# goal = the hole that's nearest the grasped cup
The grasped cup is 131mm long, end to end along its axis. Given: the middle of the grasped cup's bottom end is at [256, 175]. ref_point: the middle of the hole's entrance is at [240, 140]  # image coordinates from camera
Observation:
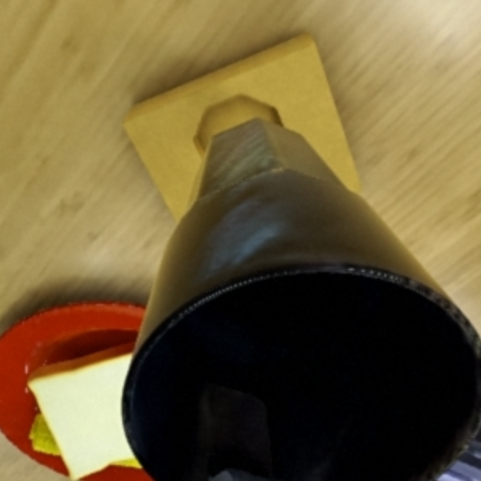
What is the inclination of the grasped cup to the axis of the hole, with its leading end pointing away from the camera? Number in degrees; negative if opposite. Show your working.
Leading end at [256, 175]
50 mm back along its center line: [267, 229]
If it were straight, that would be at [258, 236]
The difference has a component of 6.8 px nearer to the camera
At about 2.33 px/mm, that's 6.8 / 2.33 = 2.9 mm
Its tail end leans asin(2.9 / 50) = 3° that way, so its leading end points further from the camera
Final answer: 3

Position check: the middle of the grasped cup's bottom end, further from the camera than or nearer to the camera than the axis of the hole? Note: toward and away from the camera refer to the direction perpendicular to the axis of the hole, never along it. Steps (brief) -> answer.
Leading end at [256, 175], hole at [240, 140]
Gap along the axis ≈ 83.6 mm
Pushed straight in, it lands at [253, 114]
Its miss has a component of 26.3 px nearer to the camera
Scale that way ≈ 1.55 px/mm
Offset = 26.3 / 1.55 = 17.0 mm
Final answer: nearer

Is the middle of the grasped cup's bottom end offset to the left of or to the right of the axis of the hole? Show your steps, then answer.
Leading end at [256, 175], hole at [240, 140]
Gap along the axis ≈ 83.6 mm
Pushed straight in, it lands at [253, 114]
Its miss has a component of 13.3 px to the right
Scale that way ≈ 1.64 px/mm
Offset = 13.3 / 1.64 = 8.1 mm
Final answer: right
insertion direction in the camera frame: [0.04, -0.50, 0.87]
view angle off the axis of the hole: 22°
